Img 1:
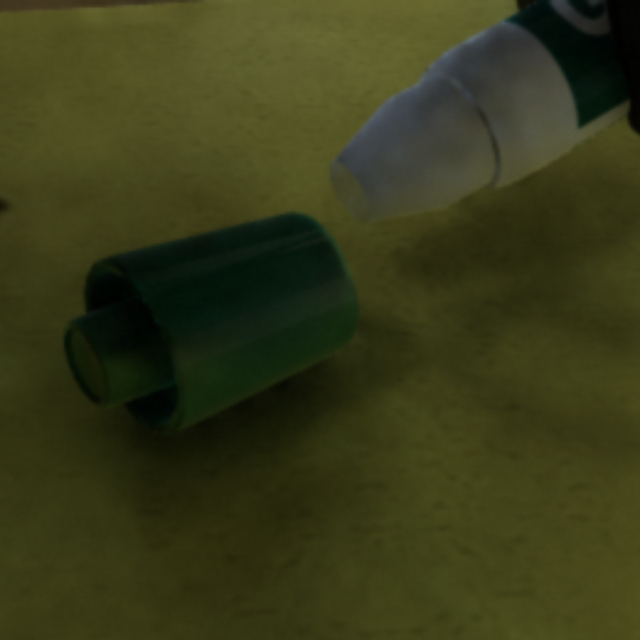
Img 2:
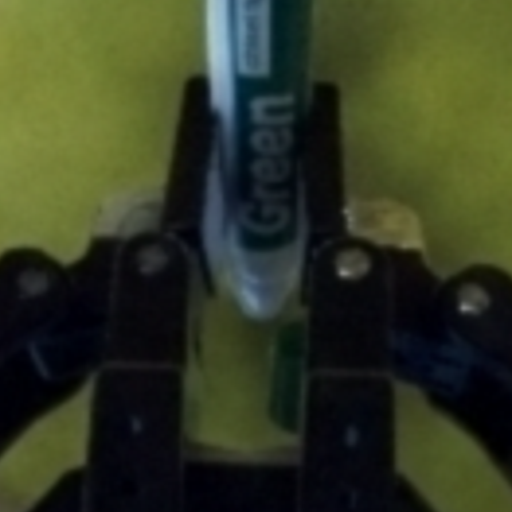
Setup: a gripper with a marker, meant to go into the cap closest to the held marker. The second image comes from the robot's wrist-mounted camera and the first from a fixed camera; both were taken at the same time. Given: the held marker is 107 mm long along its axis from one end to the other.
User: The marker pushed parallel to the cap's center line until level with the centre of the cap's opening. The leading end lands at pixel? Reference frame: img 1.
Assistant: (263, 221)
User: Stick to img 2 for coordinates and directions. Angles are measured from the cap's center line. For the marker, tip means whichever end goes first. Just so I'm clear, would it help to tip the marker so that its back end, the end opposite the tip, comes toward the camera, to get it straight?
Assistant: No
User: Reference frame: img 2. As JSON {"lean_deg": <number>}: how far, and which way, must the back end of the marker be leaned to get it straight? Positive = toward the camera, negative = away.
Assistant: {"lean_deg": -12.9}
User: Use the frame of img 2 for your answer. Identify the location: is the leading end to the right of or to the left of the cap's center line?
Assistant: left
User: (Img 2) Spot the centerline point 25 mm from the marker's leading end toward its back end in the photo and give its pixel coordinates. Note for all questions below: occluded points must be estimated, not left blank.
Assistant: (261, 228)
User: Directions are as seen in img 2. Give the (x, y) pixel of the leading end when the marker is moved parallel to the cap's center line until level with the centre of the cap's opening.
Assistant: (261, 346)
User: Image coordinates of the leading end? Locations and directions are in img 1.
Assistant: (349, 192)
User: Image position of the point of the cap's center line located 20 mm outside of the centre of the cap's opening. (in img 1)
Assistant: (458, 229)
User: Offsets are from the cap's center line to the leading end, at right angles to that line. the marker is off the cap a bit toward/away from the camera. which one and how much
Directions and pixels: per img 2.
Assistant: toward, 2.2 mm
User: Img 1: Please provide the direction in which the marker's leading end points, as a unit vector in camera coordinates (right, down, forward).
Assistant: [-0.74, 0.52, -0.43]
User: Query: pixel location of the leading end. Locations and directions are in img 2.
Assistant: (261, 306)
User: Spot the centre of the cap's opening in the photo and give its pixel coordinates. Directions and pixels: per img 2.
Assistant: (307, 340)
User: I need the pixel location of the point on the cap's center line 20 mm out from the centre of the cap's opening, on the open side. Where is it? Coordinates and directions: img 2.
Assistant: (309, 271)
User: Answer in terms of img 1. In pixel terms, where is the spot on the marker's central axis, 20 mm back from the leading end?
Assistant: (481, 117)
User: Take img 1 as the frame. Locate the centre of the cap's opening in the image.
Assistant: (316, 280)
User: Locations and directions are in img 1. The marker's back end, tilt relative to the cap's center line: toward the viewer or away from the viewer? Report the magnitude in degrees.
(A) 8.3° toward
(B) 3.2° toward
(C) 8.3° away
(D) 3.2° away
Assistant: A
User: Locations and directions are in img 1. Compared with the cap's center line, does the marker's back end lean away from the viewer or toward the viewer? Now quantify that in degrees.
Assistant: 8.3° toward
